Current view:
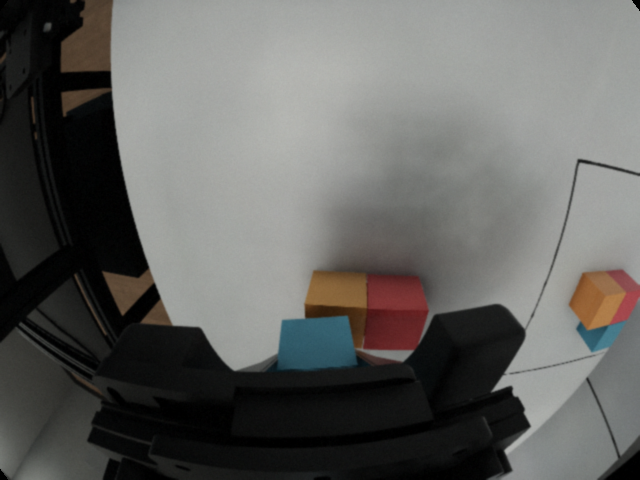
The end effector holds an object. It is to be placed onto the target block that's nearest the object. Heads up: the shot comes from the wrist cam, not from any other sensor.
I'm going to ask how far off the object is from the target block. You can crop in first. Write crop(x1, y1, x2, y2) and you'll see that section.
crop(240, 270, 390, 420)
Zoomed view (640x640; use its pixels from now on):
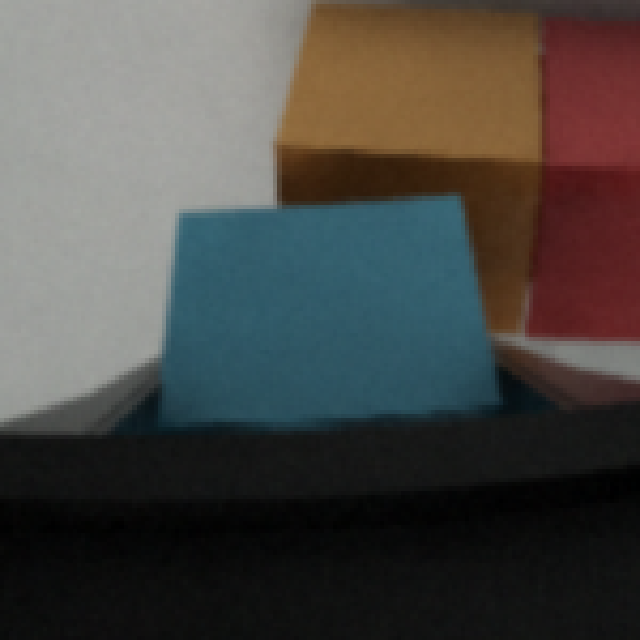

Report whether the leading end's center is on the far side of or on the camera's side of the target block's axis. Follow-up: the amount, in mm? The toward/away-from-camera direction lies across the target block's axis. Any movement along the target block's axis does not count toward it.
Far side, 1.3 mm

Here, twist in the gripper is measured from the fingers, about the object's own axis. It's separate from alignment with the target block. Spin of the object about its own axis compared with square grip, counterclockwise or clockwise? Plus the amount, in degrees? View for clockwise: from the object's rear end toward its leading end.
Counterclockwise, 1°

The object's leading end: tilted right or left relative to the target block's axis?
Left

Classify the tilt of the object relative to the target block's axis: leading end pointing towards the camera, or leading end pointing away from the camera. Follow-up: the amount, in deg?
Away, 5°

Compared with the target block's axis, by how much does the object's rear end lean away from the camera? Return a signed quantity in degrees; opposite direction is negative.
-5

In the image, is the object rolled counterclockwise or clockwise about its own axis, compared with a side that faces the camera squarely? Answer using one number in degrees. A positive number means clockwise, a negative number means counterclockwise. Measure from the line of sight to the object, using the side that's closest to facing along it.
-2

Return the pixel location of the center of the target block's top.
(404, 248)

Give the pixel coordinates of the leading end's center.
(327, 304)

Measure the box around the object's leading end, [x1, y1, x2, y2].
[178, 193, 460, 396]

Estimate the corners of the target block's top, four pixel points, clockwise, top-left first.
(272, 143), (544, 160), (521, 337), (284, 320)

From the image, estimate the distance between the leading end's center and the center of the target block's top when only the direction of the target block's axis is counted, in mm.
13.1 mm

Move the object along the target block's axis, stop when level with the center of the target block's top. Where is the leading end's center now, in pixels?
(338, 244)
